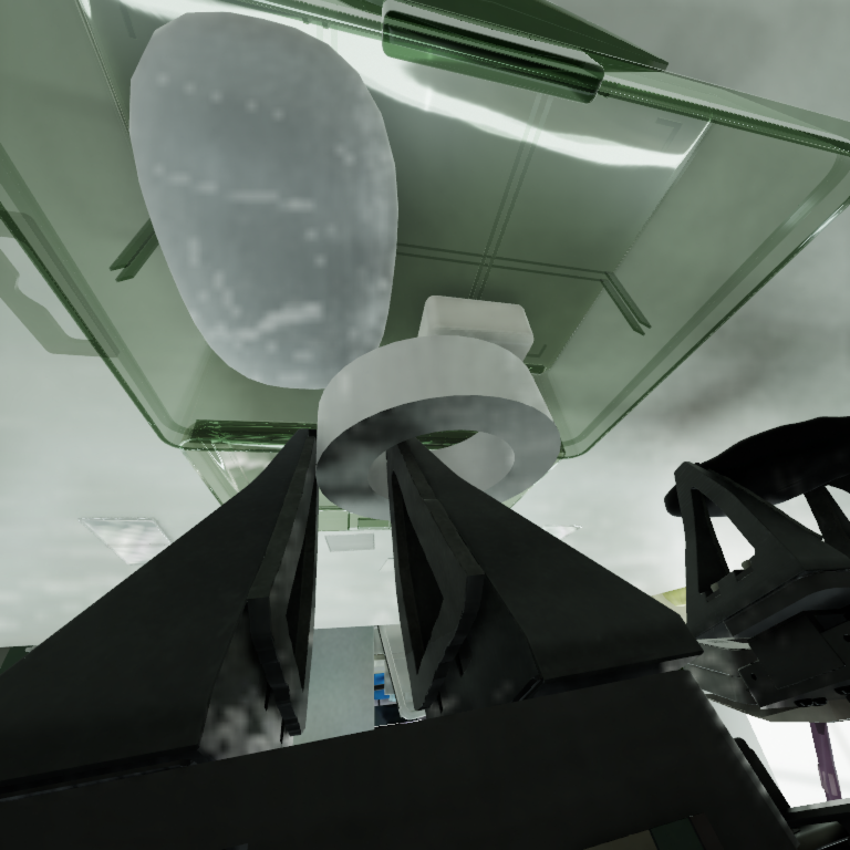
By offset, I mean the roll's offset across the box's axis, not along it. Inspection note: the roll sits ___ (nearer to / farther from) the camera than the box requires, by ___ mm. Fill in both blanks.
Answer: Farther from, 24.3 mm
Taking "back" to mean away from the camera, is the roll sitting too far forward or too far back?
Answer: too far back
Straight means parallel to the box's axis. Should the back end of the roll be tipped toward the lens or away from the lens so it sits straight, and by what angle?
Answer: Away from the lens, 4°
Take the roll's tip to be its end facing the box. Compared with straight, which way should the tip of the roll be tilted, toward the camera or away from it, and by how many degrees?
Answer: Toward the camera, 4°
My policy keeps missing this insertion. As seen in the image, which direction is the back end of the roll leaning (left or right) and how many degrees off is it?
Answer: Right, 4 degrees
